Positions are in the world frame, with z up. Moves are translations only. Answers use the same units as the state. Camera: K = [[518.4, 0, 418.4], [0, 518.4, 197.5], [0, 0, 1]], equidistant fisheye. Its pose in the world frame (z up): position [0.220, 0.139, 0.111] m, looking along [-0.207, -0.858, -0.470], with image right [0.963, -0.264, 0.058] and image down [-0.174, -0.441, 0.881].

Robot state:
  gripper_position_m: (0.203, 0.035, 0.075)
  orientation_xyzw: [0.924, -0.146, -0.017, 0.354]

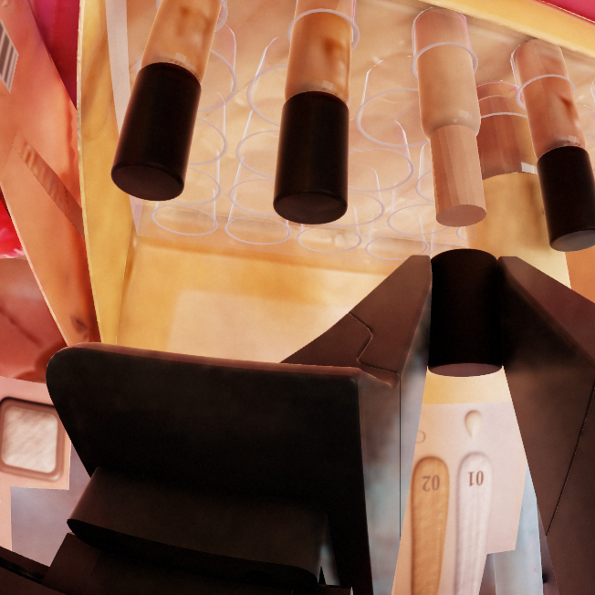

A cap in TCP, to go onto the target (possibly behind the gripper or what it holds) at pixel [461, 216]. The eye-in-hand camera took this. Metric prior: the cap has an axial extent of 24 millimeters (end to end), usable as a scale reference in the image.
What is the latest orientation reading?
[0.924, -0.146, -0.017, 0.354]

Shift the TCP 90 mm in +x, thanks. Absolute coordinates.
(0.293, 0.035, 0.075)

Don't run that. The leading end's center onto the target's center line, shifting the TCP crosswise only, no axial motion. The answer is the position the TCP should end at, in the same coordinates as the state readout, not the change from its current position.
(0.204, 0.038, 0.075)
